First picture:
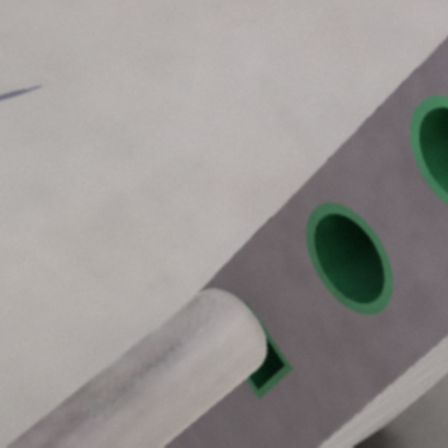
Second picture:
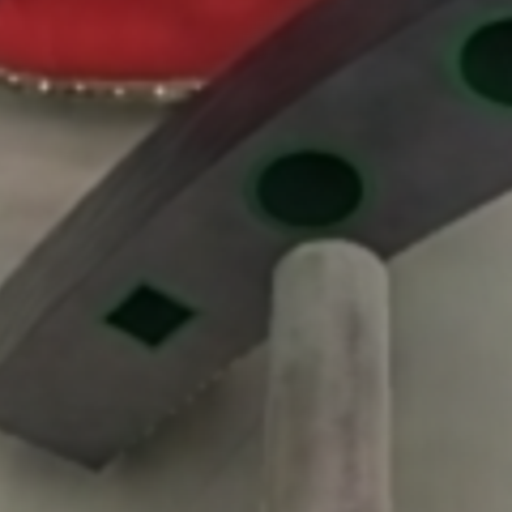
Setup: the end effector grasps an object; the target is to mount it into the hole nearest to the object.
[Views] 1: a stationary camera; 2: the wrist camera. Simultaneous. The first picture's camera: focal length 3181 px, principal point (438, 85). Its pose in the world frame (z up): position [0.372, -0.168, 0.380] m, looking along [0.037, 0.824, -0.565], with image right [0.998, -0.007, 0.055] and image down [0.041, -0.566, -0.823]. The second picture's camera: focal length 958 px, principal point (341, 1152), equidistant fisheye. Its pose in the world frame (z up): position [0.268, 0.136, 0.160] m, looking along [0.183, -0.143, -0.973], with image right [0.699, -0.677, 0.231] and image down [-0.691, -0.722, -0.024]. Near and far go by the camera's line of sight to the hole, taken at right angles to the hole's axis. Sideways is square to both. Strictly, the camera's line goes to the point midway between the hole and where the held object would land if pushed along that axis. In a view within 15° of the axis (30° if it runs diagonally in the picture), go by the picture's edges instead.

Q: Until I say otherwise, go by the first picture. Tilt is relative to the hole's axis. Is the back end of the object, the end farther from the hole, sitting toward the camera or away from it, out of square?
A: Away from it
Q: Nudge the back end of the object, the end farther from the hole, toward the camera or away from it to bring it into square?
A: Toward the camera
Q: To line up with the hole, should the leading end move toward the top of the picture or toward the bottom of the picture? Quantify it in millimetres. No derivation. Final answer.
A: 0.2 mm down
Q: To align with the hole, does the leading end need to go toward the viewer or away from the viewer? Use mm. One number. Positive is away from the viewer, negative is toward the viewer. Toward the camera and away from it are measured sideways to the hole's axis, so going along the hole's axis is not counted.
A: 4.0
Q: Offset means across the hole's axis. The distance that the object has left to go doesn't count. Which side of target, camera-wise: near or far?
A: Near.
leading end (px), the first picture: (240, 321)
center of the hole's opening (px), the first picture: (349, 258)
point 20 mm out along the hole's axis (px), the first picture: (256, 313)
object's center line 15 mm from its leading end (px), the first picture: (169, 378)
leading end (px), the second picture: (330, 266)
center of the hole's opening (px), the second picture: (309, 190)
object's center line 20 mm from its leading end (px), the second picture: (328, 373)
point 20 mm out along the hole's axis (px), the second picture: (307, 257)
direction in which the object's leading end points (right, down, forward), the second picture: [0.01, -0.99, -0.15]
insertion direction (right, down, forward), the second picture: [0.00, -1.00, 0.02]
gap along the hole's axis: 25.9 mm
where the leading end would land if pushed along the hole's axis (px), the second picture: (331, 177)
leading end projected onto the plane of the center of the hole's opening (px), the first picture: (361, 250)
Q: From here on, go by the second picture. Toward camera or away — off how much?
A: 2.6 mm toward the camera.
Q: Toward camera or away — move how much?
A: 2.6 mm away from the camera.
